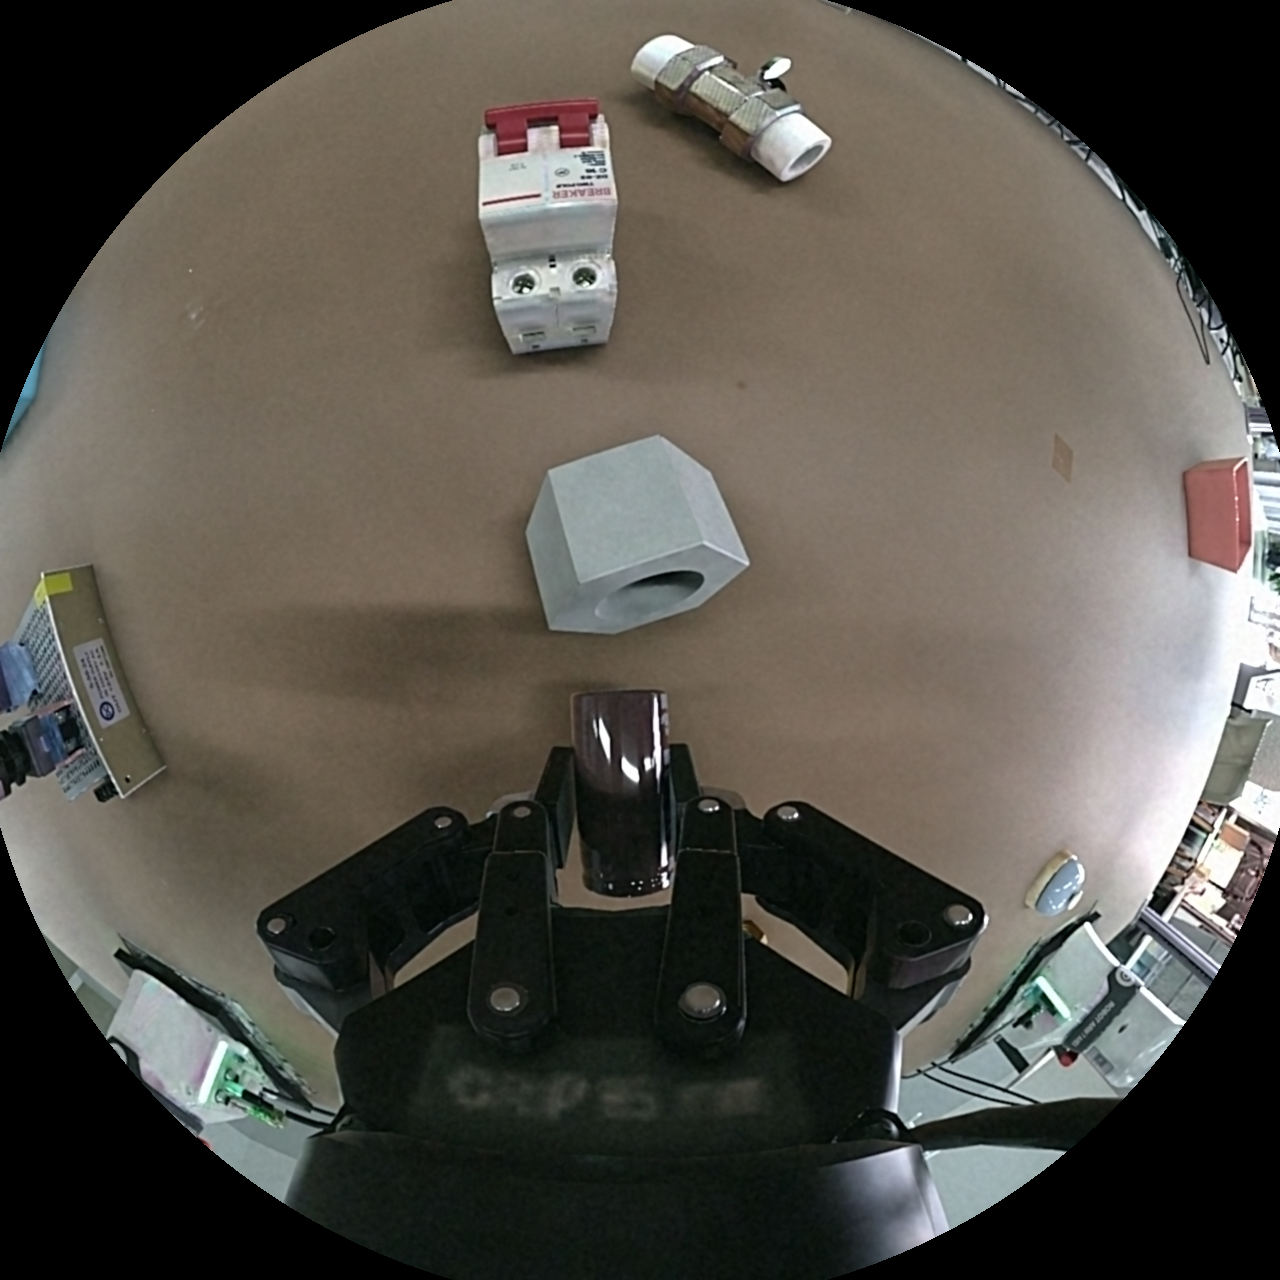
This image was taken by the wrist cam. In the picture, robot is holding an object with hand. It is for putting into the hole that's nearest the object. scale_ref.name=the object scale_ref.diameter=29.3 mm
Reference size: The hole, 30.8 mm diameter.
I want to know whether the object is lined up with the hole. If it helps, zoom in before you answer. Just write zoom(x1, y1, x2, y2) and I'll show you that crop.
zoom(320, 460, 870, 1010)
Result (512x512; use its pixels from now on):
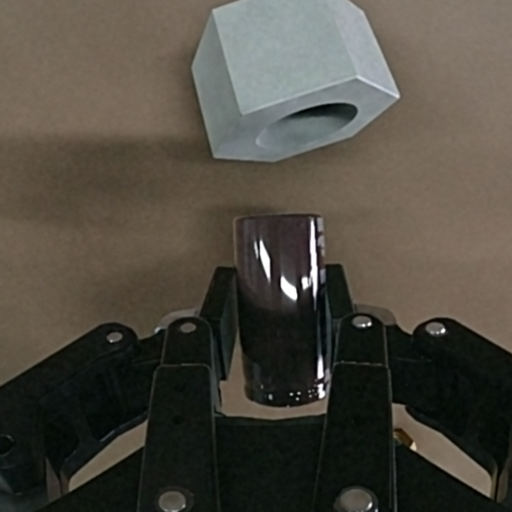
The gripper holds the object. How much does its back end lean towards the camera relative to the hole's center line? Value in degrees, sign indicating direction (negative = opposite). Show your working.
If it were straight, the object would be seen about 82° from end-on
It's seen about 87° from end-on
Its back end leans 87 - 82 = 5° away from the camera, so its leading end points towards the camera
Answer: -5
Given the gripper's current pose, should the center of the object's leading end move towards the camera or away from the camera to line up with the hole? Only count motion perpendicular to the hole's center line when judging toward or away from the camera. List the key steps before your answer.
Leading end at [277, 216], hole at [307, 127]
Gap along the axis ≈ 18.9 mm
Pushed straight in, it lands at [261, 162]
Its miss has a component of 19.9 px away from the camera
Scale that way ≈ 0.92 px/mm
Offset = 19.9 / 0.92 = 21.6 mm
Answer: Towards
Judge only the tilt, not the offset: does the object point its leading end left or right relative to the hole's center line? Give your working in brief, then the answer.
Leading end at [277, 216]
50 mm back along its center line: [285, 364]
If it were straight, that would be at [323, 361]
The difference has a component of 38.0 px left
At about 3.04 px/mm, that's 38.0 / 3.04 = 12.5 mm
Its back end leans asin(12.5 / 50) = 14° that way, so its leading end points right
Answer: Right
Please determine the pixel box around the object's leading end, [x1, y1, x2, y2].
[233, 212, 322, 218]
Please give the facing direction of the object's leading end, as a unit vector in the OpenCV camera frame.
[-0.05, -0.99, 0.16]
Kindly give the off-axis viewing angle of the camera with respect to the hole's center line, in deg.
72 degrees
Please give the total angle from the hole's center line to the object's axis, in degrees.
15 degrees
